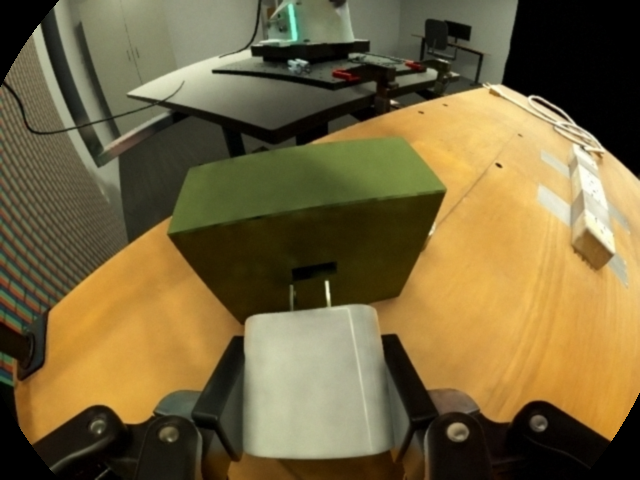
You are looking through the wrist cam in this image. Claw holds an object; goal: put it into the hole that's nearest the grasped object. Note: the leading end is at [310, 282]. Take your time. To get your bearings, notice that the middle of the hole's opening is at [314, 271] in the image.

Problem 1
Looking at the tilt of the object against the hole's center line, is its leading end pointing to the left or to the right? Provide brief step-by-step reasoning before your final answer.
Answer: Leading end at [310, 282]
50 mm back along its center line: [318, 426]
If it were straight, that would be at [338, 424]
The difference has a component of 19.7 px to the left
At about 3.43 px/mm, that's 19.7 / 3.43 = 5.7 mm
Its back end leans asin(5.7 / 50) = 7° that way, so its leading end points to the right
Answer: right

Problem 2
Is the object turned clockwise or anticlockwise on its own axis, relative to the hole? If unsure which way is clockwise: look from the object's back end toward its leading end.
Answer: anticlockwise

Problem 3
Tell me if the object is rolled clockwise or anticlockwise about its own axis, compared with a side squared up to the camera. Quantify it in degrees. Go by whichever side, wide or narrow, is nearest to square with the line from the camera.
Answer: 9° anticlockwise

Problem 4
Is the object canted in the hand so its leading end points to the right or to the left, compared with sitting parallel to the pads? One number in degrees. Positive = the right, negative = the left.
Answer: -2

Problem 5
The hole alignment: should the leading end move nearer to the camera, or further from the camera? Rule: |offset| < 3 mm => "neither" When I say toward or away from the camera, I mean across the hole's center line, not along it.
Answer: nearer

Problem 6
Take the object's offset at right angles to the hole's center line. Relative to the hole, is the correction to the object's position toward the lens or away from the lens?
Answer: Toward the lens

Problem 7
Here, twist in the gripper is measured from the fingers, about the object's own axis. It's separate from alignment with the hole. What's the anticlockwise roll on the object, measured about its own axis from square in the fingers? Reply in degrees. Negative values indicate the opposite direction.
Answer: 8

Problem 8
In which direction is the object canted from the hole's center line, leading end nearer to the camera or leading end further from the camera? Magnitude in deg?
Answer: 0°

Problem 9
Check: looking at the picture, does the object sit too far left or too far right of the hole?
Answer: Too far left

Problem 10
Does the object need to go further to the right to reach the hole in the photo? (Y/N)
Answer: Y
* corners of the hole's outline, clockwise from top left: [289, 269], [337, 261], [336, 273], [293, 281]
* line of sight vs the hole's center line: 58°
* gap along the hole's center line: 1.6 mm
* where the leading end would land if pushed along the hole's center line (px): [309, 278]
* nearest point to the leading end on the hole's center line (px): [314, 275]
